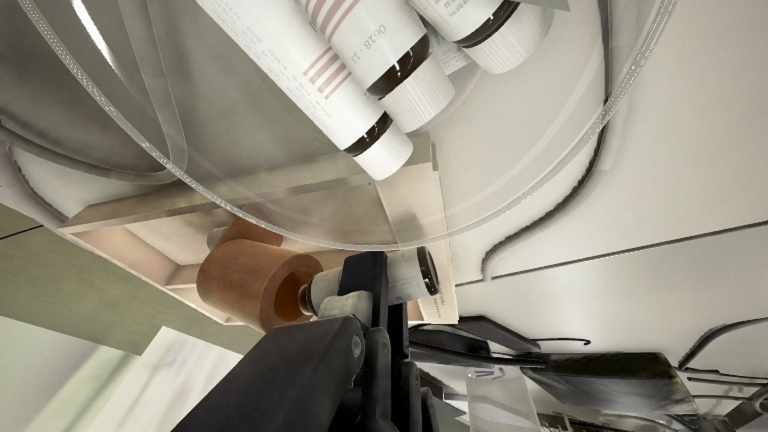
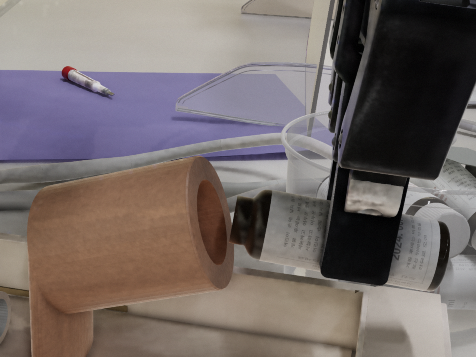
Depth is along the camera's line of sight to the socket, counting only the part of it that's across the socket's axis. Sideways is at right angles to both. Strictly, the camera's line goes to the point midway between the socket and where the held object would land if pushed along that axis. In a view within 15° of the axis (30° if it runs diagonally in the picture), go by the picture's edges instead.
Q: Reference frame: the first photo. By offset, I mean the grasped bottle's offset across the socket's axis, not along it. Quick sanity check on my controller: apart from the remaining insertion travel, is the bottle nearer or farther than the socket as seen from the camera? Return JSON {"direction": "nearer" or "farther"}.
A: {"direction": "farther"}
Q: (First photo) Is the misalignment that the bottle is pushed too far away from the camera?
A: Yes
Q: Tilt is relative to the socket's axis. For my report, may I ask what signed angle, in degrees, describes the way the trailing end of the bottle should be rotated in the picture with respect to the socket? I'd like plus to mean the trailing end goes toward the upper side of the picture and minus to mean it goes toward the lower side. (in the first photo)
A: -26°
